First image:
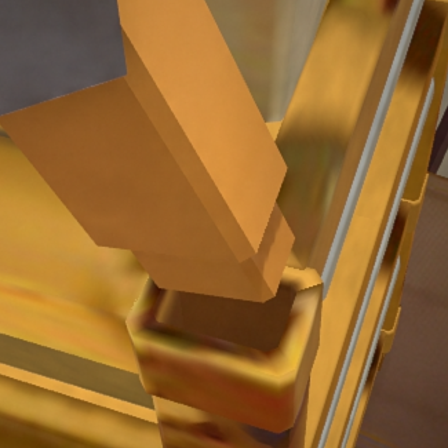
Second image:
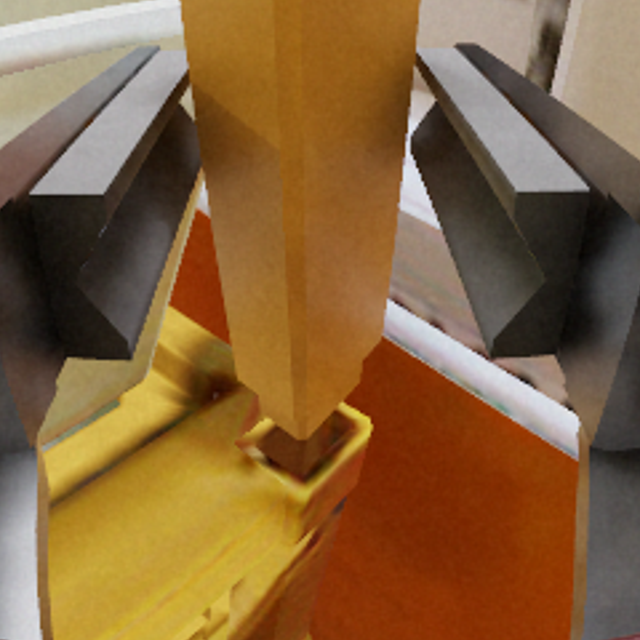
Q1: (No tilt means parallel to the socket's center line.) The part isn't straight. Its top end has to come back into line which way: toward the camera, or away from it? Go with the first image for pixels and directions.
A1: toward
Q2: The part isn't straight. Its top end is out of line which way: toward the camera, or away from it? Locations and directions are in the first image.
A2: away
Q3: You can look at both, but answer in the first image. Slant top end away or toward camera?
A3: toward
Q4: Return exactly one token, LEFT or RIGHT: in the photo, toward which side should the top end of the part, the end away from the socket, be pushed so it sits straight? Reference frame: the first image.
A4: RIGHT
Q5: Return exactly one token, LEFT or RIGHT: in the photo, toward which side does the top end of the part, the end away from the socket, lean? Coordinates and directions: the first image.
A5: LEFT
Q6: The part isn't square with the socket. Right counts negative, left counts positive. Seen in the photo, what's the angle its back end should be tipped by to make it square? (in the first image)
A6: -17°
